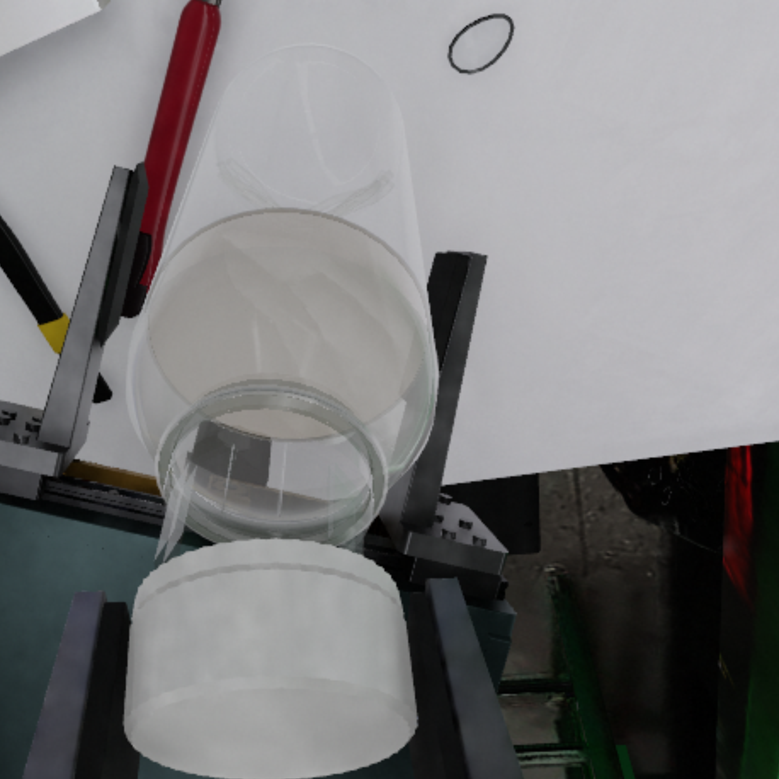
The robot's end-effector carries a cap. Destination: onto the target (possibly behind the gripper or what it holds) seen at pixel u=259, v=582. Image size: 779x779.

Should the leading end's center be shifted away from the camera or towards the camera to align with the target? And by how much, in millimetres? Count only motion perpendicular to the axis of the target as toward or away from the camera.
Away, 4 mm
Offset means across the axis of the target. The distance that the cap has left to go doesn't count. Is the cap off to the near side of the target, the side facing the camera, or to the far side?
near
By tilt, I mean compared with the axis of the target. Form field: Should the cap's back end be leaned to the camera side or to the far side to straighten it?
The back end should be leaned 10.2° to the camera side.
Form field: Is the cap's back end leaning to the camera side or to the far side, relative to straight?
The back end leans 10.2° to the far side.
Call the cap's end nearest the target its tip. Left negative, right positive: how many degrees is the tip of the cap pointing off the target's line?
-6.7°
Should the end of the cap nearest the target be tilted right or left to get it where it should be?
right
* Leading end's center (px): (267, 604)
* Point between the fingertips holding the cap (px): (268, 642)
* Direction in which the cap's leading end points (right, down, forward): [-0.01, -0.73, 0.69]
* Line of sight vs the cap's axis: 64.7°
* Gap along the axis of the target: 7 mm
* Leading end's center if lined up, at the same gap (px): (254, 620)
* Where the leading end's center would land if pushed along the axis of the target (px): (270, 566)
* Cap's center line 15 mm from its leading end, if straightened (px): (257, 702)
